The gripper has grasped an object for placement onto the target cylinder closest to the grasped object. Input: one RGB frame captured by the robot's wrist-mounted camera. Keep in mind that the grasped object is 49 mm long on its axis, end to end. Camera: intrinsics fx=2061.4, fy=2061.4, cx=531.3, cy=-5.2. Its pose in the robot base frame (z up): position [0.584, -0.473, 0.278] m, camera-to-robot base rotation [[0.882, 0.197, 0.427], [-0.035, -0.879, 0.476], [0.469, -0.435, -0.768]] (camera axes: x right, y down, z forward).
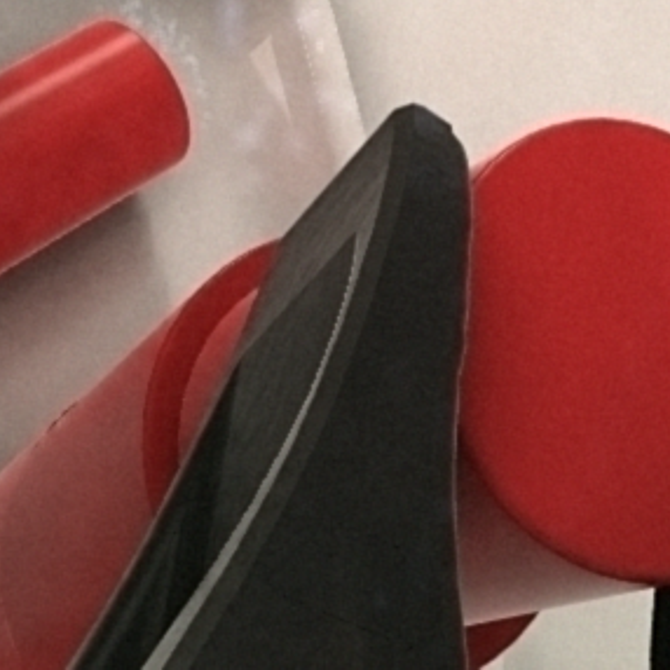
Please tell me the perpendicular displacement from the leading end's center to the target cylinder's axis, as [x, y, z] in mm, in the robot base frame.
[3.0, 0.9, 0.0]
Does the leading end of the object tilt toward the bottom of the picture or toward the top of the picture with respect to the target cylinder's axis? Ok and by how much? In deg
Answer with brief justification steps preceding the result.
Leading end at (353, 449)
30 mm back along its center line: (514, 388)
If it were straight, that would be at (501, 351)
The difference has a component of 33.7 px toward the bottom of the picture
At about 11.73 px/mm, that's 33.7 / 11.73 = 2.9 mm
Its rear end leans asin(2.9 / 30) = 6° that way, so its leading end points toward the top of the picture
Answer: up, 6°
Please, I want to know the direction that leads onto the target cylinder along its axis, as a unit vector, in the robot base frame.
[0.00, 0.00, -1.00]
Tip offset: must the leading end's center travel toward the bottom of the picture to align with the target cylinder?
no
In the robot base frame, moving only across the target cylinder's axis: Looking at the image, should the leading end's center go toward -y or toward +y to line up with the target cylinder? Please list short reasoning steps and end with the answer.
Move to the right ≈ 3.0 mm, along [1.00, -0.04, 0.00]
Move toward the bottom of the picture ≈ -1.0 mm, along [-0.04, -1.00, 0.00]
y: 3.0 × -0.04 + -1.0 × -1.0 = 0.9 mm
Answer: +y
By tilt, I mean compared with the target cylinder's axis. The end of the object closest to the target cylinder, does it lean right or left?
It leans left.
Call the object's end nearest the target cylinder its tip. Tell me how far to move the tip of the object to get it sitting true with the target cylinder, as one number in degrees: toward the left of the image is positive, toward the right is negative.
-2°
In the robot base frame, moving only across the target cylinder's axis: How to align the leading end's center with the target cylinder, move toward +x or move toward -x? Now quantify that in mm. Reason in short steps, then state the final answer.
Move to the right ≈ 3.0 mm, along [1.00, -0.04, 0.00]
Move toward the bottom of the picture ≈ -1.0 mm, along [-0.04, -1.00, 0.00]
x: 3.0 × 1.0 + -1.0 × -0.04 = 3.0 mm
Answer: +x, 3.0 mm
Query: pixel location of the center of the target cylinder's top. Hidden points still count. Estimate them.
(372, 449)
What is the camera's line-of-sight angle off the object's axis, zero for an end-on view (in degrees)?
27°
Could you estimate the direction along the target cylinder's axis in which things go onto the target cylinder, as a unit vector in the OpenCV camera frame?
[-0.47, 0.44, 0.77]
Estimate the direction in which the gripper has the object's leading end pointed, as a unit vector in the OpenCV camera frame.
[-0.50, 0.34, 0.79]
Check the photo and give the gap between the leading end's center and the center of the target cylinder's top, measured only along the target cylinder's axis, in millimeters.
2.5 mm
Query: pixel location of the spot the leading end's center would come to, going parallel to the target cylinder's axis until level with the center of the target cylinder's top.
(343, 456)
